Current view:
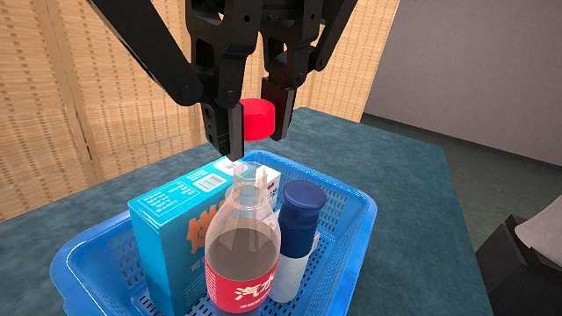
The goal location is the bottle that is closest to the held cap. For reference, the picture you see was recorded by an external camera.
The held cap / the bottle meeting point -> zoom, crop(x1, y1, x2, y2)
crop(180, 80, 310, 210)
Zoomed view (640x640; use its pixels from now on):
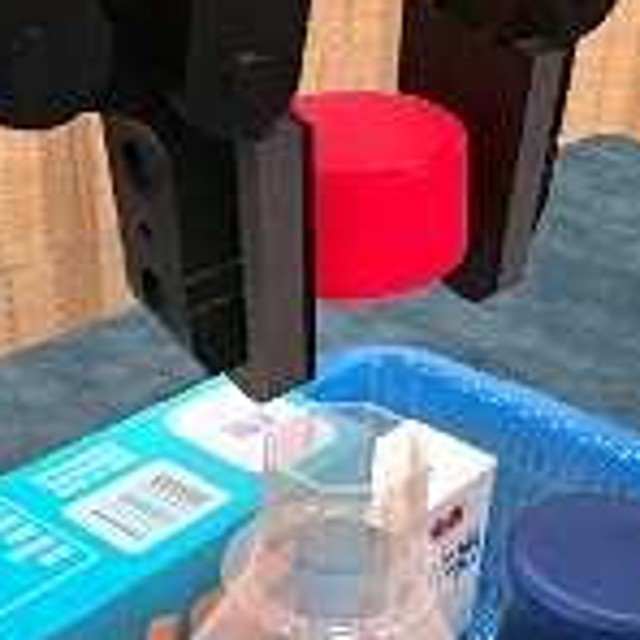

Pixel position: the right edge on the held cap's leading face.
(466,248)

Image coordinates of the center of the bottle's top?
(348,444)

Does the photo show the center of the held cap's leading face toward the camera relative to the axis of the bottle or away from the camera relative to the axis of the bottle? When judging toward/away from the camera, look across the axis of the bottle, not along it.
away

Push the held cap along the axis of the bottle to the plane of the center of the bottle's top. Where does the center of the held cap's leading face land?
(337,428)

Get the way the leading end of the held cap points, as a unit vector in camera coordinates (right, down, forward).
[-0.02, 0.83, 0.56]

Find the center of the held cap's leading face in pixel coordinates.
(353,250)

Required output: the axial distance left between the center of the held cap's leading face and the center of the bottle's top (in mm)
27.2 mm

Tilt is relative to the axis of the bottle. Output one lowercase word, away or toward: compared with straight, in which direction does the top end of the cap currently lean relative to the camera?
toward

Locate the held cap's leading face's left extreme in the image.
(239,252)
